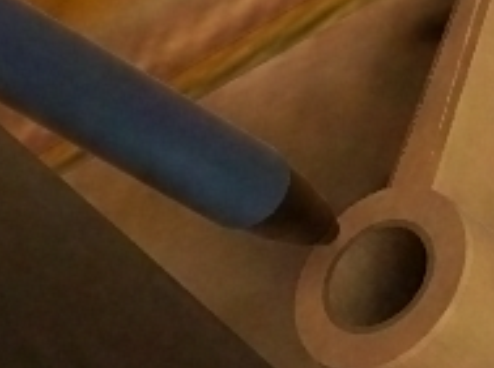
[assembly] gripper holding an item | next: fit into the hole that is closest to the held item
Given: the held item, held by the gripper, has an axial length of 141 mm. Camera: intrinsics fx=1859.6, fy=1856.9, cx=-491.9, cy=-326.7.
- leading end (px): (327, 232)
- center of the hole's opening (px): (377, 275)
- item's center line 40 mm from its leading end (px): (49, 72)
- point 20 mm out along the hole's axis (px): (228, 163)
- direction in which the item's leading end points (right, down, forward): [0.81, 0.48, 0.34]
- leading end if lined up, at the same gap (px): (354, 258)
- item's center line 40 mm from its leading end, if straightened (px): (32, 9)
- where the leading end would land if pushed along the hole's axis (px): (350, 248)
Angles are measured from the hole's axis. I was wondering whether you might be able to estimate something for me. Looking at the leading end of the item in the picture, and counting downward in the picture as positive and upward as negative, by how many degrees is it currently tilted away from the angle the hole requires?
-5°
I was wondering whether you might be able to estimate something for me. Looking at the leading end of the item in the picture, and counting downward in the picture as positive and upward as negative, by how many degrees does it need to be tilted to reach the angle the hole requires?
+5°
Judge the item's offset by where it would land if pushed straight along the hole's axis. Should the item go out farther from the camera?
No
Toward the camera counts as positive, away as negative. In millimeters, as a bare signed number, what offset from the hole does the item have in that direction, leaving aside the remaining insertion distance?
-6
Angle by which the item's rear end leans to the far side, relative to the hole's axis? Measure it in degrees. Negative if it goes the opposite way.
-12
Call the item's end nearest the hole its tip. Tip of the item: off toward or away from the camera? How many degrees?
Away, 12°
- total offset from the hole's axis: 6 mm
